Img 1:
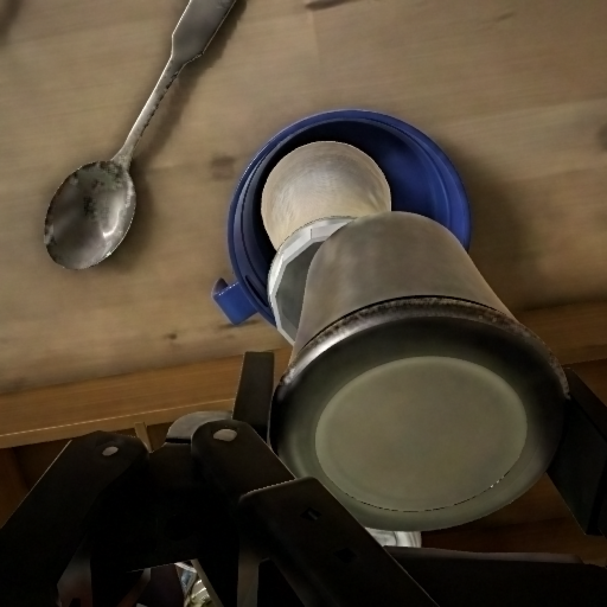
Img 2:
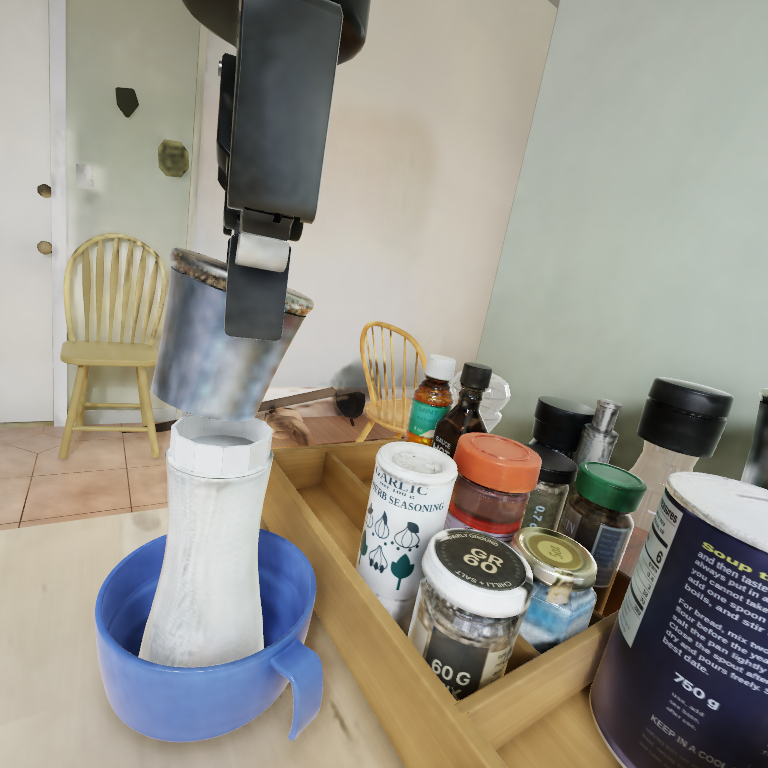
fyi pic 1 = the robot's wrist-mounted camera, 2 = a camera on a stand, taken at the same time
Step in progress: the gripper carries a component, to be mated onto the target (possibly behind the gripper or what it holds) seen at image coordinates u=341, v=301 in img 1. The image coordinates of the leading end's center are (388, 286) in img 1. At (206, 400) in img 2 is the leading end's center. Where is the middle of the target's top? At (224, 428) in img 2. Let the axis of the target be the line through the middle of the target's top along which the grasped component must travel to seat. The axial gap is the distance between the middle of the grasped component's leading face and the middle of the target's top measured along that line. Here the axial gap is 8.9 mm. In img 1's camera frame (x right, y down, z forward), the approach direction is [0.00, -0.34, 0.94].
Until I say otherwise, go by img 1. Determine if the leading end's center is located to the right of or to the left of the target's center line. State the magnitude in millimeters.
Right, 14.5 mm
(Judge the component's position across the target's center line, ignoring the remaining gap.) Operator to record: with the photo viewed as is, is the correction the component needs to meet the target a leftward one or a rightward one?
Leftward
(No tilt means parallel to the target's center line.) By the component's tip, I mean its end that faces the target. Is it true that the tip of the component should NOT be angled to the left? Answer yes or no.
no
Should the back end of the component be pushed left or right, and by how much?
Right, 3°
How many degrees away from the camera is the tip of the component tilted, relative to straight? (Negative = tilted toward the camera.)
-12°
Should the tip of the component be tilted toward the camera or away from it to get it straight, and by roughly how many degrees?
Away from the camera, 12°
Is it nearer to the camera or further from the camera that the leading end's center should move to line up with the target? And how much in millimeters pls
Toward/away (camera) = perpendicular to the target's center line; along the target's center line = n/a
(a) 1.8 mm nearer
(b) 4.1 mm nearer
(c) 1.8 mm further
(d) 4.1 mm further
d
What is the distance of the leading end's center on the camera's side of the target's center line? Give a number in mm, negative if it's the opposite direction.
4.1
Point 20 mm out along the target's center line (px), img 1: (345, 325)
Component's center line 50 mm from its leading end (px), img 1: (411, 399)
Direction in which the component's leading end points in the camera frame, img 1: [0.00, -0.54, 0.84]
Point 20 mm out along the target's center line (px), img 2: (228, 386)
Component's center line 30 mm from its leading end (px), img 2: (225, 341)
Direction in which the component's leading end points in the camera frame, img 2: [-0.37, 0.92, 0.15]
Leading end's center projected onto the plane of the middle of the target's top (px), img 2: (204, 417)
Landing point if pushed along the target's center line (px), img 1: (384, 276)
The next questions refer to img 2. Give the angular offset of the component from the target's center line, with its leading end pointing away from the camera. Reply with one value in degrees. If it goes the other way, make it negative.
-1
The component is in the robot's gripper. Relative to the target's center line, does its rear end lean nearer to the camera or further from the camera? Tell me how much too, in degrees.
Further, 1°
